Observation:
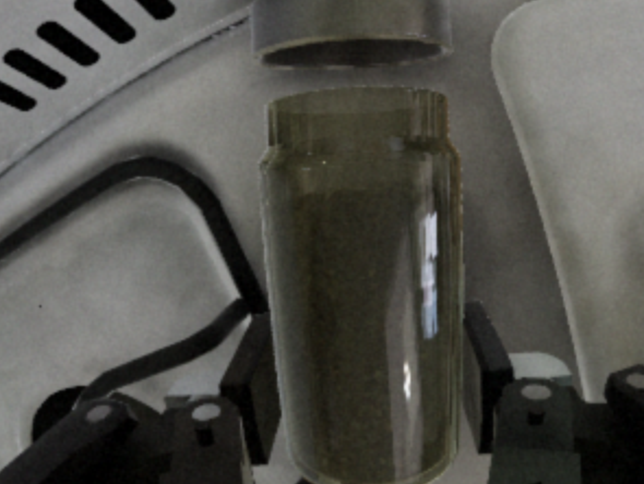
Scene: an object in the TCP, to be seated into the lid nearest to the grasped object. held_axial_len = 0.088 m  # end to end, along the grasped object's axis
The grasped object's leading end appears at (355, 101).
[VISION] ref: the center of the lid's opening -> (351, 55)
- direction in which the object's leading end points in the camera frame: [-0.05, -0.96, -0.27]
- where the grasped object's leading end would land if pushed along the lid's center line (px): (353, 53)
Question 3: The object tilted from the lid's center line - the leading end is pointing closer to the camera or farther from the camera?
farther
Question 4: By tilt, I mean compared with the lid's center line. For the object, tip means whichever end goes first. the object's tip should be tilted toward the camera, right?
yes
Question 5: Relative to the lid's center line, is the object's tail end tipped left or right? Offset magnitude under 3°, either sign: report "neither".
neither
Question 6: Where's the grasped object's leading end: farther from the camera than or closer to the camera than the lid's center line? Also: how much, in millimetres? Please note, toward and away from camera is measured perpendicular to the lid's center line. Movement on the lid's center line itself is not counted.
Hard to tell from this view: somewhere between 6.0 mm closer and 9.0 mm farther. I'd look again from closer, or from another side.
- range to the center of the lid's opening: 11.7 cm
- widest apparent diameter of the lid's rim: 181 px
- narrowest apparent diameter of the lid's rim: 27 px
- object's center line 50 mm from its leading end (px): (366, 317)
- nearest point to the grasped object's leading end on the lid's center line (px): (354, 102)
